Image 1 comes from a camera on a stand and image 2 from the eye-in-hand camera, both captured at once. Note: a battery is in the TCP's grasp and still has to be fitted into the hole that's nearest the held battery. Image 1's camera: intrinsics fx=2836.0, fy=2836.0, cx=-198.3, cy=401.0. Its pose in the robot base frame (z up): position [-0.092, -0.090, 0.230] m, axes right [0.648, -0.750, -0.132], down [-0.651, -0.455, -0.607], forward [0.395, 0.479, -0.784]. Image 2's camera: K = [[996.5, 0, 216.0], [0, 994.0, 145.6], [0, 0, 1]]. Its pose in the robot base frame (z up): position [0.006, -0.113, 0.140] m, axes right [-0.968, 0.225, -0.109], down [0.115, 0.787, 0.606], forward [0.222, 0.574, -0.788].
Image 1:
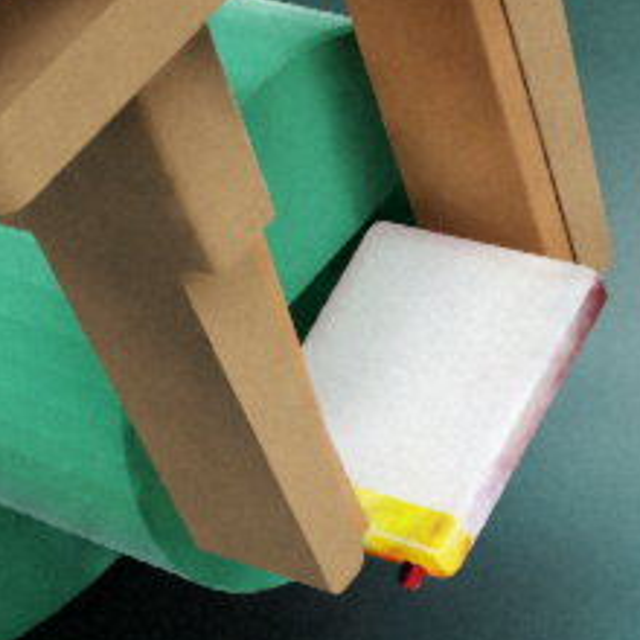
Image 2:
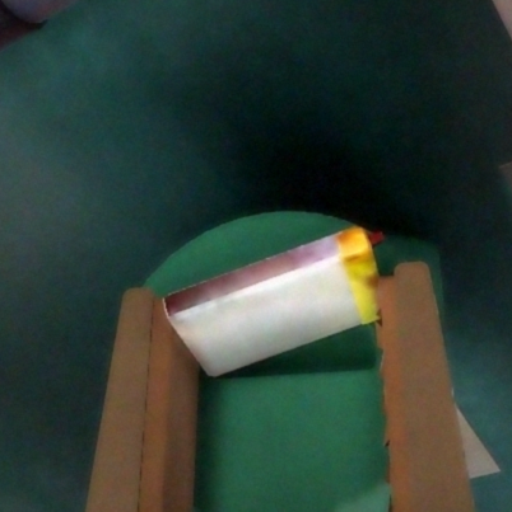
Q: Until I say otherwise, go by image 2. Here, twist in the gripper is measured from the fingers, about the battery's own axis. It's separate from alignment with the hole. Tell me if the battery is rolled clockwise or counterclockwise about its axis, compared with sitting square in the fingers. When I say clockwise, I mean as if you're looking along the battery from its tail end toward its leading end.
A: counterclockwise
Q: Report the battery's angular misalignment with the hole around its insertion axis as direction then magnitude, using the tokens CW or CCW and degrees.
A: CCW 16
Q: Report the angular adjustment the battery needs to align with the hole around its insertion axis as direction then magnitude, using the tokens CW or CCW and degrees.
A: CW 16
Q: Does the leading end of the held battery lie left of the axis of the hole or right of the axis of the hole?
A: right
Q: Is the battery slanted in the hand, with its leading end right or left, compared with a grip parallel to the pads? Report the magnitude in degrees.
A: 0°
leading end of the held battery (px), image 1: (301, 361)
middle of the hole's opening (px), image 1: (320, 315)
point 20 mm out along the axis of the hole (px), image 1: (527, 380)
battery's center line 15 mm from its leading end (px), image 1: (455, 409)
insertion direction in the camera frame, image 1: [-0.69, -0.27, 0.68]
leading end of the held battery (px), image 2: (296, 338)
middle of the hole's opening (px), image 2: (269, 351)
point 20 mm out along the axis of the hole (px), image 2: (237, 284)
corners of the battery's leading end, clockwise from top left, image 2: (204, 357), (381, 294), (391, 318), (211, 382)
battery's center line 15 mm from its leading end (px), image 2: (273, 288)
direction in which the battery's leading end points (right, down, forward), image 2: [0.26, 0.59, 0.76]
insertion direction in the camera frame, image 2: [0.25, 0.59, 0.77]
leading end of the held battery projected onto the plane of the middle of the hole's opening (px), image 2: (296, 339)
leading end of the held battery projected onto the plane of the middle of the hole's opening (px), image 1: (296, 359)
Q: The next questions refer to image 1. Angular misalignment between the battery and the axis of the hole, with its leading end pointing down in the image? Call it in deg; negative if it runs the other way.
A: 1
